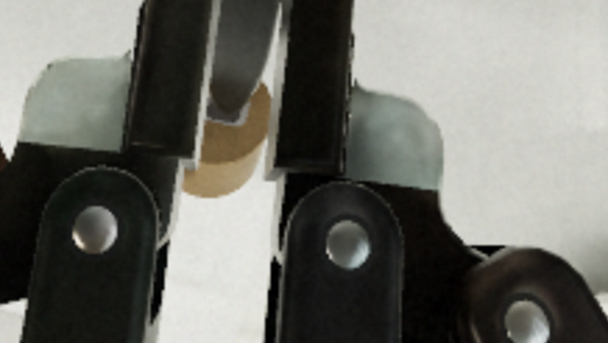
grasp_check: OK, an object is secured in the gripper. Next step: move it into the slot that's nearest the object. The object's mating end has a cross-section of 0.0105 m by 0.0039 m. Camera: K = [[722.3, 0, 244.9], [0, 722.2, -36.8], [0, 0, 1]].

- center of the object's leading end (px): (227, 107)
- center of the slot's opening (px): (215, 107)
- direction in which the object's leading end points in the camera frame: [-0.08, 0.55, 0.83]
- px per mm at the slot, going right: 4.3
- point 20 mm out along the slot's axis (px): (221, 69)
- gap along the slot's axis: 1.6 mm
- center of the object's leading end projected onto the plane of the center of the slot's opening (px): (226, 110)
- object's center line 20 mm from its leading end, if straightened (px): (234, 70)
